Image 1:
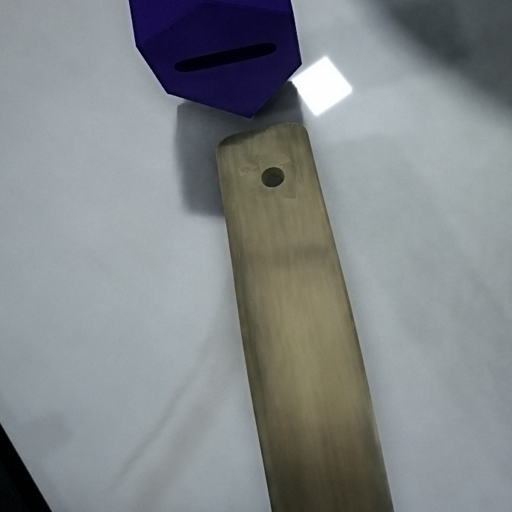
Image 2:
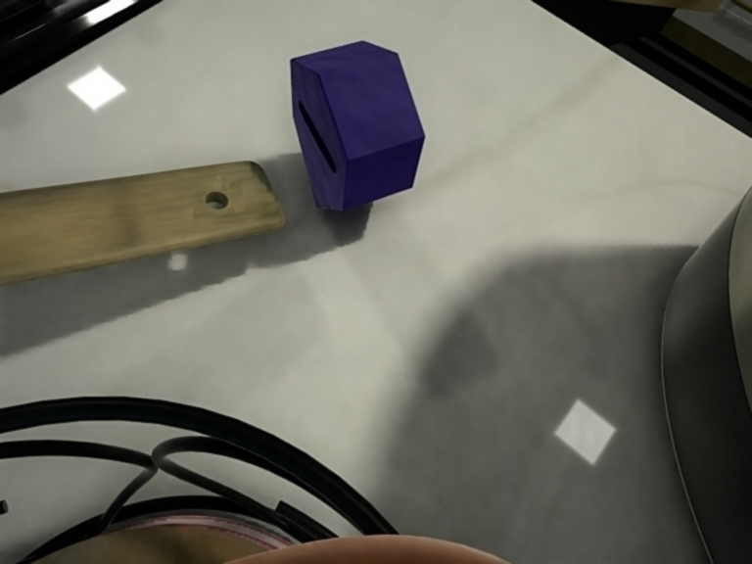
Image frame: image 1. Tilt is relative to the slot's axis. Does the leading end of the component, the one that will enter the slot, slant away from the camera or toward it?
away

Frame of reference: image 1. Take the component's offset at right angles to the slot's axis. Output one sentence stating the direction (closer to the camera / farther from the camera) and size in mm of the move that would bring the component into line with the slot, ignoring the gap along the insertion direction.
Move it 14 mm closer to the camera.

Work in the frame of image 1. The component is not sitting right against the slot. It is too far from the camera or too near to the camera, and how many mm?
Too far from the camera, by 14 mm.

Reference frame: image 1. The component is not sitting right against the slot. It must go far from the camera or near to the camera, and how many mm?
Near to the camera, by 14 mm.

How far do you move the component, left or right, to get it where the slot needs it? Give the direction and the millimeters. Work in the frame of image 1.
5 mm left

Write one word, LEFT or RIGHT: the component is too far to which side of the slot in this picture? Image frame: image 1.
RIGHT

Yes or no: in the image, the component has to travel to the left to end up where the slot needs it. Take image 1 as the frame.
Yes
